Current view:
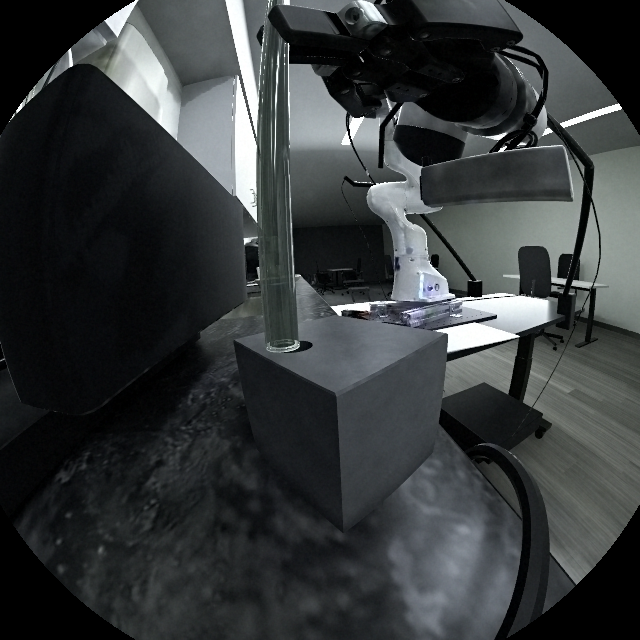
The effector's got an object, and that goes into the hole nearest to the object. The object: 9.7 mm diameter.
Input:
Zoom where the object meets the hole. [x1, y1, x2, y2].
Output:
[170, 230, 380, 440]
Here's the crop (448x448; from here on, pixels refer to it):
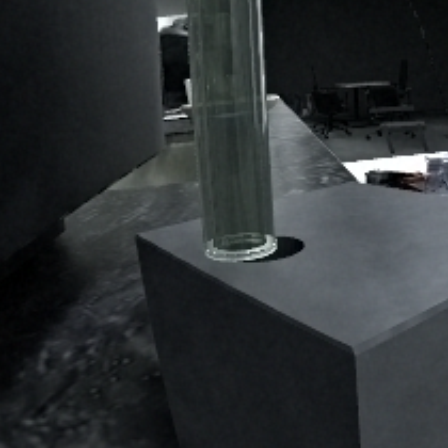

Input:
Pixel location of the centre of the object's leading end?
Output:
[240, 249]

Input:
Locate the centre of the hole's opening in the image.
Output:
[263, 248]

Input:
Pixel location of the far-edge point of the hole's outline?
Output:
[261, 236]

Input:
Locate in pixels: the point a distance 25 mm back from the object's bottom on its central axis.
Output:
[227, 61]

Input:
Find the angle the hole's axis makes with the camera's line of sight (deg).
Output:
72°

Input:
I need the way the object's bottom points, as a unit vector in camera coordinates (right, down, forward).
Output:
[0.05, 0.98, 0.20]

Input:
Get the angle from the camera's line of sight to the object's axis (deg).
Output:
73°

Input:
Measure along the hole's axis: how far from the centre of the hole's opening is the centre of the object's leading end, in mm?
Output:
2.6 mm

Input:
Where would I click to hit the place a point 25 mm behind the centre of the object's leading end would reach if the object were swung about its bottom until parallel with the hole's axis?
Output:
[220, 61]

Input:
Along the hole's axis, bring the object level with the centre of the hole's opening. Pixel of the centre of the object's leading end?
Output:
[242, 267]

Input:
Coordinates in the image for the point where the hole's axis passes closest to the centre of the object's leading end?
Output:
[262, 231]

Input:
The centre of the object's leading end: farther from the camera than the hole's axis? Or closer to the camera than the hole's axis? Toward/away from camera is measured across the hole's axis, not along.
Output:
closer

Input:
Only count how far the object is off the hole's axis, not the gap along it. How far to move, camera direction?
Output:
7.3 mm away from the camera.

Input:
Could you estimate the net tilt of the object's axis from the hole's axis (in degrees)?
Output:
2°
